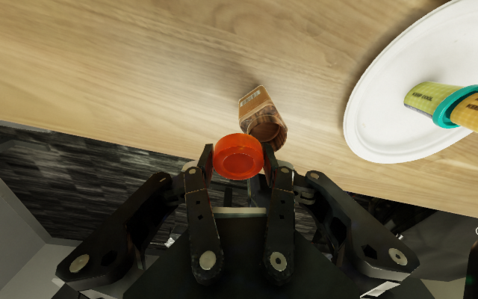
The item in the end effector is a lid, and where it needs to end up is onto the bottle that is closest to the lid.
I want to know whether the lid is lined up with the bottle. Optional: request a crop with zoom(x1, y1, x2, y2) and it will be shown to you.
zoom(120, 60, 290, 230)
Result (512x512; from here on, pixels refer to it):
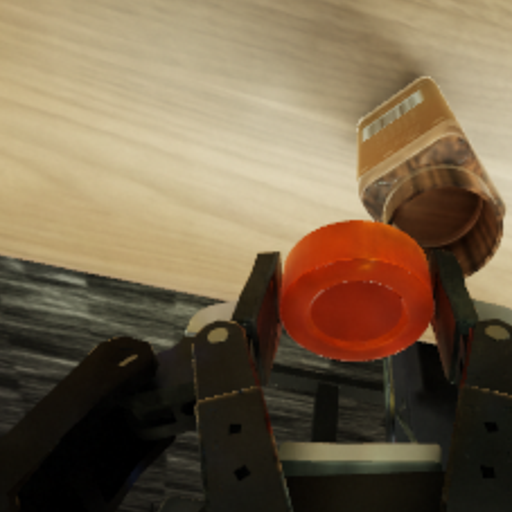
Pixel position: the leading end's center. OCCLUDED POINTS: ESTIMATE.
(355, 277)
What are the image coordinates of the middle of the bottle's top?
(443, 236)
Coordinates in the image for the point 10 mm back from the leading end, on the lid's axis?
(356, 301)
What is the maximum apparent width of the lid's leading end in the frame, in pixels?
145
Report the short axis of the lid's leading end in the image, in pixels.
104
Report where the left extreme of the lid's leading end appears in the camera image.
(285, 286)
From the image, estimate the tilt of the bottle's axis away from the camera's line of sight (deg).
32
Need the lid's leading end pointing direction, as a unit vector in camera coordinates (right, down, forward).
[-0.03, -0.68, 0.73]
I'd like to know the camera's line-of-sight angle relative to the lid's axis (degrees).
44
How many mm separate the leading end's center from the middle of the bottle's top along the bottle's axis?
10 mm
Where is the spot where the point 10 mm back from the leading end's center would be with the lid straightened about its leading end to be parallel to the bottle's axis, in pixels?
(355, 297)
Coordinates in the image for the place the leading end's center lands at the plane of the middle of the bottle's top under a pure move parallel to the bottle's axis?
(356, 258)
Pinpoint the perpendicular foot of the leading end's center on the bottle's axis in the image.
(448, 254)
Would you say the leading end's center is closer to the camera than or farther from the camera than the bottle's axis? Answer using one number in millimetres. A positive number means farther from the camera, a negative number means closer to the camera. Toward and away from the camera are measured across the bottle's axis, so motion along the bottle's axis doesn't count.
+4
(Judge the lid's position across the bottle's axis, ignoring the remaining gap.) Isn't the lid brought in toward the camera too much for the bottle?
No
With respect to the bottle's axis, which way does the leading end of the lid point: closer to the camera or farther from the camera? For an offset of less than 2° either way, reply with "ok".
Closer
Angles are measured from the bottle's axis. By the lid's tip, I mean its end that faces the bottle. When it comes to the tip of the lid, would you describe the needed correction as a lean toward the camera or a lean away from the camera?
Away
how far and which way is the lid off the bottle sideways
29 mm left
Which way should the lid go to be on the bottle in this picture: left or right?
right
